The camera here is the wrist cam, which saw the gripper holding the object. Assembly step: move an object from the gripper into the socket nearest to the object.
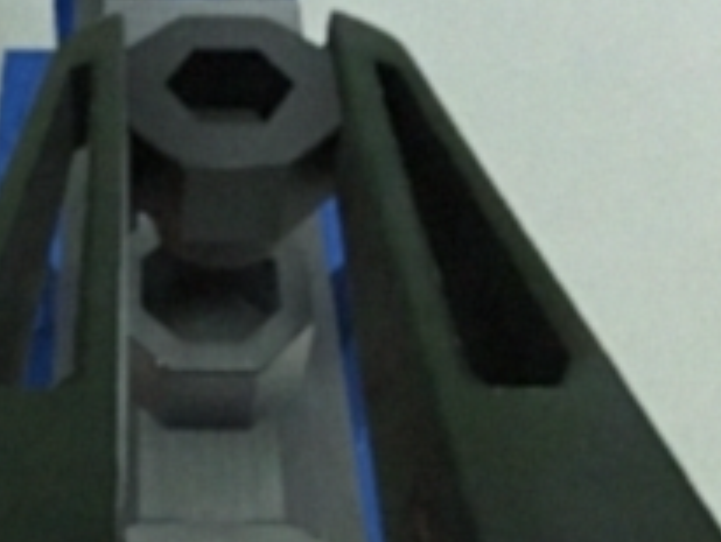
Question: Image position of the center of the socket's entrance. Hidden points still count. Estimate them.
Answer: (209, 283)
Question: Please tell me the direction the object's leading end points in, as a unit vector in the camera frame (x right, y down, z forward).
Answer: [0.00, 0.75, 0.66]
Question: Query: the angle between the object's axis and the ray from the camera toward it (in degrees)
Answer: 43°
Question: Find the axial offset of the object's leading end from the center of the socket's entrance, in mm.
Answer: 14 mm
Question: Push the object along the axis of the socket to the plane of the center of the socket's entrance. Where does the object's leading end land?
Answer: (213, 281)
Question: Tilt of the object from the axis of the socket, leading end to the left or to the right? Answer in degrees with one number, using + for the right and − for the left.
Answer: 1
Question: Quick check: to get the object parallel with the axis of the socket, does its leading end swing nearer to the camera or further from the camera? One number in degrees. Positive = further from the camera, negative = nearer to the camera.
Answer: 4
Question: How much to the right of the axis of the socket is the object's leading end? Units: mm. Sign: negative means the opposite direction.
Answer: 0
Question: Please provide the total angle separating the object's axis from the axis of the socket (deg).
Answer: 4°
